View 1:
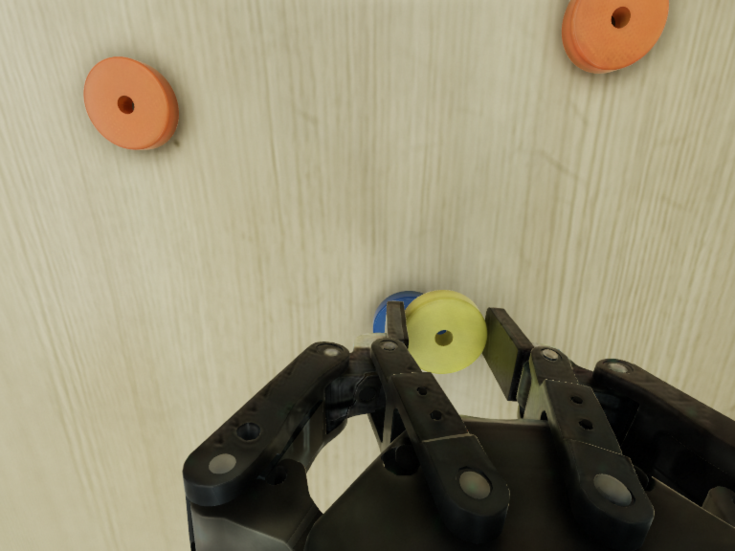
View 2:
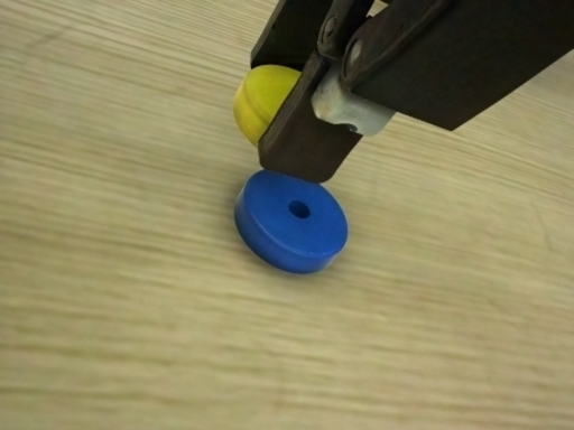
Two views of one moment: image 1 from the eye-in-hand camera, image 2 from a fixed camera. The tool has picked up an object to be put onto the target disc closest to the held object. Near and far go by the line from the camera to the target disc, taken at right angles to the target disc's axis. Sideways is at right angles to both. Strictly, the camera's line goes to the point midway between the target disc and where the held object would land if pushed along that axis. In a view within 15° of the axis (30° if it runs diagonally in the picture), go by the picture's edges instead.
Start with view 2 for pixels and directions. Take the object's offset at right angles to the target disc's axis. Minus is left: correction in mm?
16.6 mm
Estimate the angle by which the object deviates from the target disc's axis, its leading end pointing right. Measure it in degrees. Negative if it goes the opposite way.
-0.8
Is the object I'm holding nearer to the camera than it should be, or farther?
It's farther than it should be.
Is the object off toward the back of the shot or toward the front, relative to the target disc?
Toward the back
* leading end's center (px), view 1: (440, 326)
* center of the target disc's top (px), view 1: (409, 331)
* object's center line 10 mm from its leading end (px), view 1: (444, 338)
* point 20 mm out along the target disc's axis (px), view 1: (413, 351)
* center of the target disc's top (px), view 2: (298, 208)
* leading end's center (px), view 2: (286, 129)
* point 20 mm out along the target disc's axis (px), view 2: (328, 166)
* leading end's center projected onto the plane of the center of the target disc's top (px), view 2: (259, 174)
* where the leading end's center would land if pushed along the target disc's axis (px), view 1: (434, 308)
